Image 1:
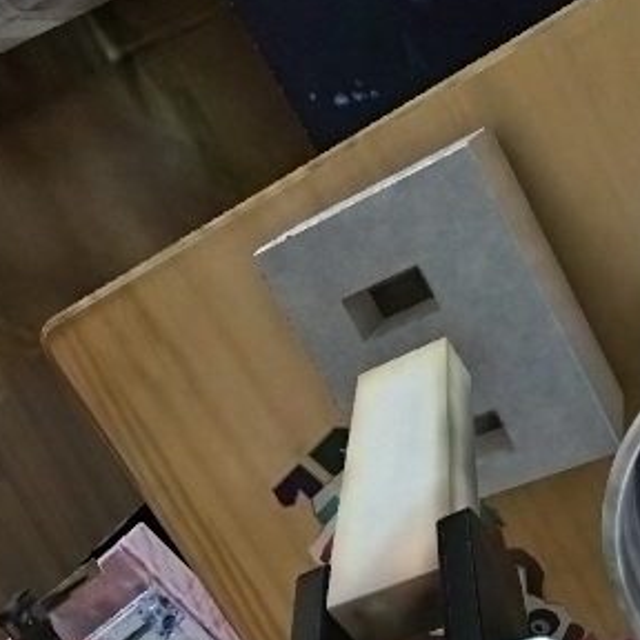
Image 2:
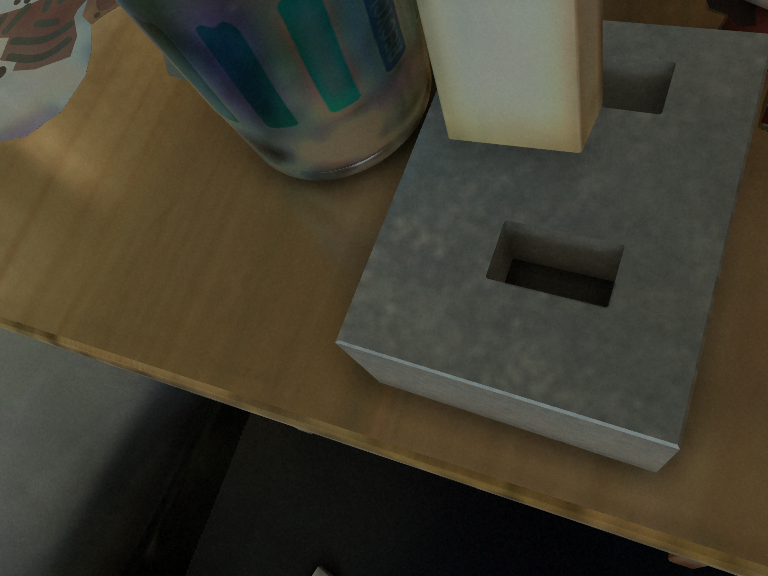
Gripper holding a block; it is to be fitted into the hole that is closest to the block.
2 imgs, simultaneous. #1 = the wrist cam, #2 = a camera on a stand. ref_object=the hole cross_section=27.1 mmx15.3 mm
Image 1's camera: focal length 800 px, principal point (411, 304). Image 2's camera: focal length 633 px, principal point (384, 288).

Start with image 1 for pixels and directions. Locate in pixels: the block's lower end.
(414, 375)
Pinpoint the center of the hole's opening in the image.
(390, 304)
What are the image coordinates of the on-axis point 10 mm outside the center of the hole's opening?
(380, 316)
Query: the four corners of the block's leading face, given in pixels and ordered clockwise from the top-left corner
(357, 374), (446, 335), (471, 376), (384, 413)
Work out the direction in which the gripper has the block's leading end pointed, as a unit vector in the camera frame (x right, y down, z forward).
[0.03, -0.49, 0.87]
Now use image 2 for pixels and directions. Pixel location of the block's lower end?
(524, 122)
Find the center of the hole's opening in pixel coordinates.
(553, 261)
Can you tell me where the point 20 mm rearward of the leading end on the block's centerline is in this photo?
(512, 27)
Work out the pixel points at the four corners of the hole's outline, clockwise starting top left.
(504, 220), (625, 244), (607, 307), (485, 278)
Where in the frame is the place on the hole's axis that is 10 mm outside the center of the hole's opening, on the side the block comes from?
(552, 242)
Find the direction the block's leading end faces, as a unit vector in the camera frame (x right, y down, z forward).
[0.26, 0.61, 0.75]
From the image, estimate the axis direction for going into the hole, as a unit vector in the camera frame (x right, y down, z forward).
[0.26, 0.37, 0.89]
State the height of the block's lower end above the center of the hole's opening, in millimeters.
29.8 mm
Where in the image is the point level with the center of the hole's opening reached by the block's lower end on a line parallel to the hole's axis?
(532, 199)
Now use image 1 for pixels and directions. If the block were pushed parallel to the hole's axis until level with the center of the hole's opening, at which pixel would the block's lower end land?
(438, 334)
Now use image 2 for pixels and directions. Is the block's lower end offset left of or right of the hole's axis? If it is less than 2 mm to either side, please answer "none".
left
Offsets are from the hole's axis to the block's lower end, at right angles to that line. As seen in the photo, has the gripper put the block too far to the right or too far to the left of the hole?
It has put it too far to the left.
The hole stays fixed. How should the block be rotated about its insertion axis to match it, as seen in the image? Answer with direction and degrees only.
counterclockwise 2 degrees
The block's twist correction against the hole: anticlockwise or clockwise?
The twist correction is anticlockwise.
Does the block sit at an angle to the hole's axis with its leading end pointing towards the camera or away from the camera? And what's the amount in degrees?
towards, 16°
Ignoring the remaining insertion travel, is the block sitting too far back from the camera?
Yes.
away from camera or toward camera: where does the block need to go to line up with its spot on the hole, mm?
toward camera, 16.4 mm
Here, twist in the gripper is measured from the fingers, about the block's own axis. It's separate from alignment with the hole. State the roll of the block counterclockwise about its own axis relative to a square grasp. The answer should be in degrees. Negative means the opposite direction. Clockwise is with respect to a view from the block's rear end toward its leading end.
-1
